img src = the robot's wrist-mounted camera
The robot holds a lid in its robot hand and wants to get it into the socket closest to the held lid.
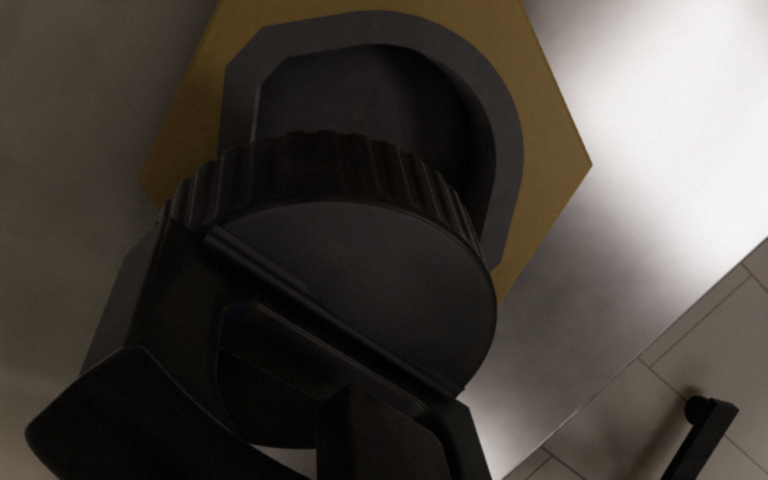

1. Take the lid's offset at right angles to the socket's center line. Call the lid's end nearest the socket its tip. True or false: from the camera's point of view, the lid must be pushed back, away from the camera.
False

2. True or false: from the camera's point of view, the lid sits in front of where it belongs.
False

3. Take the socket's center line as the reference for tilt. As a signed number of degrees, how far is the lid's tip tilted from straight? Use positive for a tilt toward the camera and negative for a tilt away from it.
+15°

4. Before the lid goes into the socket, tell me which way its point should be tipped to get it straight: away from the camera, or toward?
Away
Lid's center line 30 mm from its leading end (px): (324, 378)
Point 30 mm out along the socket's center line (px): (391, 206)
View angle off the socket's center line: 16°
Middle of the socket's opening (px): (375, 173)
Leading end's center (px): (317, 270)
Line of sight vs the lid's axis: 40°
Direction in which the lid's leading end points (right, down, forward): [-0.13, -0.60, 0.79]
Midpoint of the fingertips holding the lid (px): (336, 459)
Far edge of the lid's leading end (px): (351, 371)
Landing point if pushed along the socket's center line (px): (313, 208)
